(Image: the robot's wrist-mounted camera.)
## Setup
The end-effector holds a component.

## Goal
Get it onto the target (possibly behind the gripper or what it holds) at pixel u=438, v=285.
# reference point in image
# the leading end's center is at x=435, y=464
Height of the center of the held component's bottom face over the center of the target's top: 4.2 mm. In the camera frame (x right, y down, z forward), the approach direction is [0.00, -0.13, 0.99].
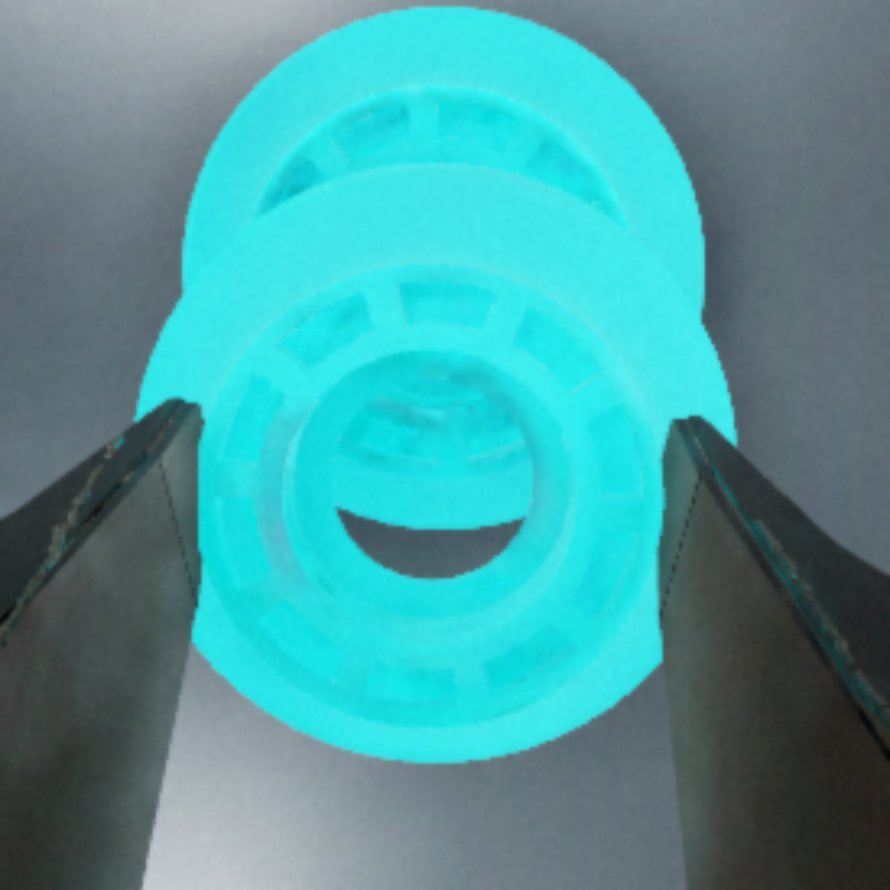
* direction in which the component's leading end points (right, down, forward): [0.00, -0.08, 1.00]
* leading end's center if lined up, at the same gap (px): x=437, y=288
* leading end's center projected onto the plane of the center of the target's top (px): x=436, y=458
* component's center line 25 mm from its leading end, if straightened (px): x=427, y=512
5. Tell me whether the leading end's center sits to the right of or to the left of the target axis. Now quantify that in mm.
left, 0.3 mm
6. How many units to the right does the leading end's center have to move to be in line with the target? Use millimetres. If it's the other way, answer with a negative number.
+0.3
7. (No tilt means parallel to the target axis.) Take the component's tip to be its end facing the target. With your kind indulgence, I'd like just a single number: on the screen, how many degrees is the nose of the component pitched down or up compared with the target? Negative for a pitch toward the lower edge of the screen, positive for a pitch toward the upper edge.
-3°
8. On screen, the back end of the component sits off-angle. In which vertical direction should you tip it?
Down
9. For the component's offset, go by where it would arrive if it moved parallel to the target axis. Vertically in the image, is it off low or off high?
Low
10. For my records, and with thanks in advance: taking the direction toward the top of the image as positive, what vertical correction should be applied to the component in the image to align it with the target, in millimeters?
+18.5 mm
